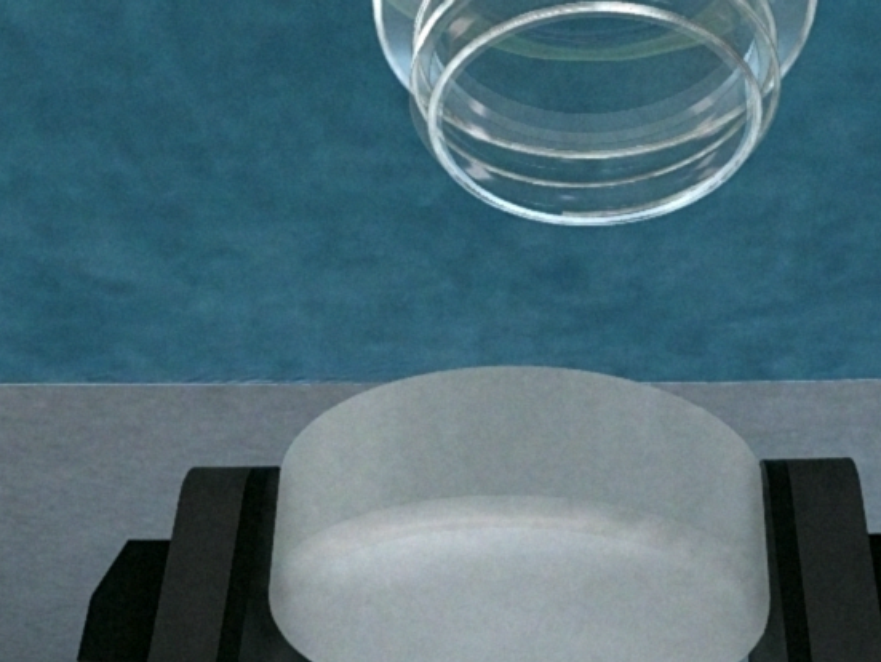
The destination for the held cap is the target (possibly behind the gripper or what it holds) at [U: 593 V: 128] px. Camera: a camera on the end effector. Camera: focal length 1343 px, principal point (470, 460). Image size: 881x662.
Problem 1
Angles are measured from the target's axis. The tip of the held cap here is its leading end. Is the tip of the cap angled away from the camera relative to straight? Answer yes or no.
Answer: yes
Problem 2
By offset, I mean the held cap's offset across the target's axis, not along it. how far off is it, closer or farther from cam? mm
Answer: closer, 3 mm
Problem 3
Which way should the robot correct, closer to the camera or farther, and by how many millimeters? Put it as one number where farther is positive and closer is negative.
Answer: +3 mm
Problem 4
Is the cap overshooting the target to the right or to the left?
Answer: left
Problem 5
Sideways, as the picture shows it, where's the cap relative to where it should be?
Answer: Too far left
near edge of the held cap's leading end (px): (513, 363)
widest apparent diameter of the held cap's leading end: 482 px
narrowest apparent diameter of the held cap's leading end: 235 px
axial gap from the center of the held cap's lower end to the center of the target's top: 40 mm
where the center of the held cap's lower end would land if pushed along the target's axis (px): (525, 108)
